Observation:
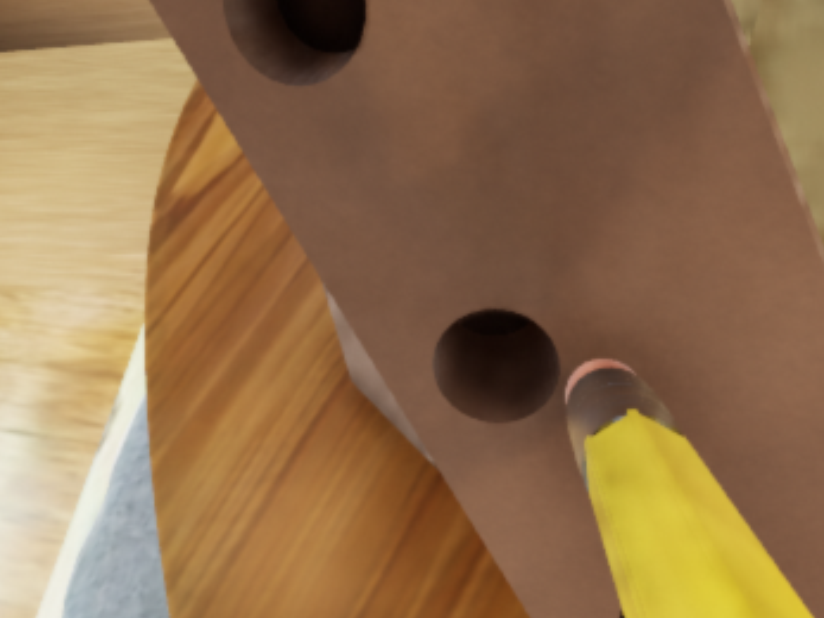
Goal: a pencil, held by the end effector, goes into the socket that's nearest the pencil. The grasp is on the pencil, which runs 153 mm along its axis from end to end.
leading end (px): [603, 394]
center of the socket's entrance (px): [495, 368]
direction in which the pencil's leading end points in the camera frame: [0.24, -0.19, 0.95]
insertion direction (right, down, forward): [0.20, -0.46, 0.87]
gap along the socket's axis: 8.9 mm
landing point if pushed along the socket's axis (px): [591, 348]
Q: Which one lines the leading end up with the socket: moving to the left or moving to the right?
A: left
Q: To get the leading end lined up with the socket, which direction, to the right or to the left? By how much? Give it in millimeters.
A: left, 9.5 mm
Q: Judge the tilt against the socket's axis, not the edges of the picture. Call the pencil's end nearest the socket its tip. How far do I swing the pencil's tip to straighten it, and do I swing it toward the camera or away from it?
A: 16°, toward the camera
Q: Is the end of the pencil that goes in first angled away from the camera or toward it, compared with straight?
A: away
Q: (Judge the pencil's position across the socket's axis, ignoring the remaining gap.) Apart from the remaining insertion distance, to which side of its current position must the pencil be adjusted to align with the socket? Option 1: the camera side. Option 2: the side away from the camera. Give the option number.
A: 2
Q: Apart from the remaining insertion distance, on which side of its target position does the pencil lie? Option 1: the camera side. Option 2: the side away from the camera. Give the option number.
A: 1
